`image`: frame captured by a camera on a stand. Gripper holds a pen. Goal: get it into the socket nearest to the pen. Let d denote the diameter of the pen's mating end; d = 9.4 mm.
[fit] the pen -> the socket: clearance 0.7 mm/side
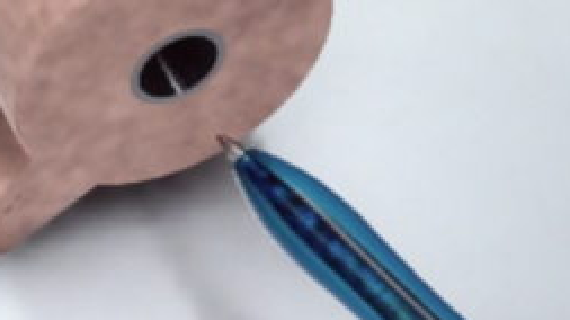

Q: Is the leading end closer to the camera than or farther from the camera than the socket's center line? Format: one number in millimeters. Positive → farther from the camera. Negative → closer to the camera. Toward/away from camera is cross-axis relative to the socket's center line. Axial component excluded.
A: 0
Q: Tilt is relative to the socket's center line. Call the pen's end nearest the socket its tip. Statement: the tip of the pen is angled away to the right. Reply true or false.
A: false
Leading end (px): (217, 134)
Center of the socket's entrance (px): (178, 66)
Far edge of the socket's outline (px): (190, 88)
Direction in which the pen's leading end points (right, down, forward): [-0.62, -0.62, 0.48]
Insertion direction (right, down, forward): [-0.41, -0.75, 0.52]
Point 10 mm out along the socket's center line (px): (211, 124)
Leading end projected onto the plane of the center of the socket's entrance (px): (178, 68)
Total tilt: 14 degrees
